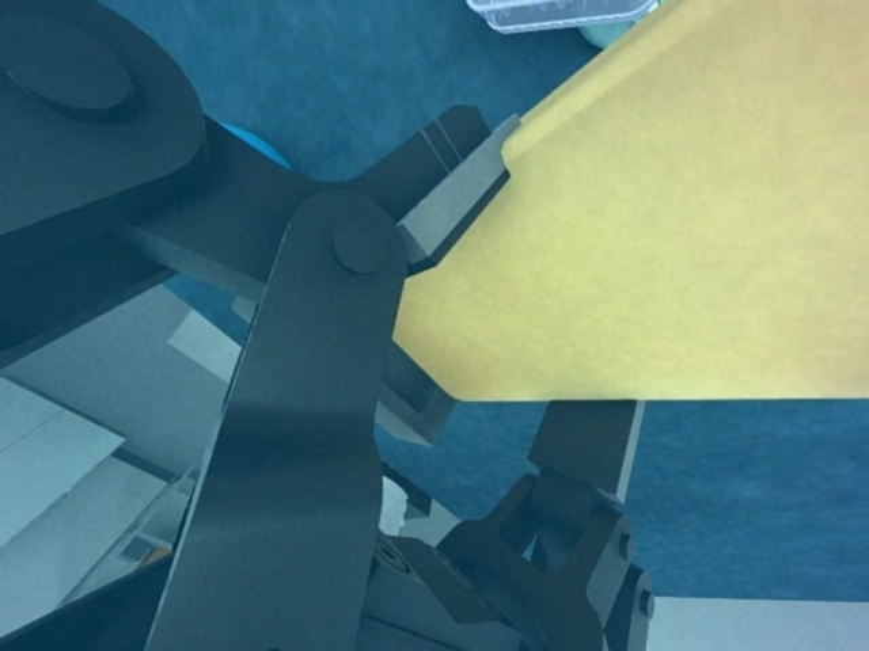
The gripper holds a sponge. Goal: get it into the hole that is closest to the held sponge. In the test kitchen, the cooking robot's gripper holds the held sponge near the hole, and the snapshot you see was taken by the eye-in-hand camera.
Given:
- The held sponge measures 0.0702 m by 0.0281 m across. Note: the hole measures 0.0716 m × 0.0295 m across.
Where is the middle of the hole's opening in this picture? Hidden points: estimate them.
(386, 343)
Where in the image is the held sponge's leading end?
(416, 324)
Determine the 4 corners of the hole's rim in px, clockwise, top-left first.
(300, 310), (349, 264), (447, 367), (420, 415)
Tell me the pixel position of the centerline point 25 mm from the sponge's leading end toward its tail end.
(463, 309)
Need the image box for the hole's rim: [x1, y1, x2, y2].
[300, 264, 447, 415]
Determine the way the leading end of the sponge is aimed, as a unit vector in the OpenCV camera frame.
[-0.68, 0.20, 0.70]
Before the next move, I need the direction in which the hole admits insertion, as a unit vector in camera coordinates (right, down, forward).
[-0.64, 0.16, 0.75]
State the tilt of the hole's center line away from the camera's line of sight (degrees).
31
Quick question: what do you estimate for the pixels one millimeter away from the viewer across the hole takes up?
1.9
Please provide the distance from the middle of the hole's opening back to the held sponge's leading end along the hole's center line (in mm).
22
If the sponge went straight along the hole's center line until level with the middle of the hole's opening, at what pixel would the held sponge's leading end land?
(389, 332)
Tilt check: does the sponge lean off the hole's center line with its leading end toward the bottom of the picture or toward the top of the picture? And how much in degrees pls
2° down
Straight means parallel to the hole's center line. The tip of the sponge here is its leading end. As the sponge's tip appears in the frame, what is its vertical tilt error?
Tip tilted down
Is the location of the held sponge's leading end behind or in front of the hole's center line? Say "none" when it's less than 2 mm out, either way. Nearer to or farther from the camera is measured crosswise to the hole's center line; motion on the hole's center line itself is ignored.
behind
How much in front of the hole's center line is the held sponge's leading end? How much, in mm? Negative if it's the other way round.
-3
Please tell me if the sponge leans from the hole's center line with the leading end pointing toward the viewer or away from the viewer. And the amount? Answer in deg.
4° toward
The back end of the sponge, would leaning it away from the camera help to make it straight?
No
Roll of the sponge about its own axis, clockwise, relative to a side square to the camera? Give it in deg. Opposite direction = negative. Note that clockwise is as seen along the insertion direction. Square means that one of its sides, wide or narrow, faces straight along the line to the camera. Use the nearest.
-32
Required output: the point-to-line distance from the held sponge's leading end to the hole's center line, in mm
5
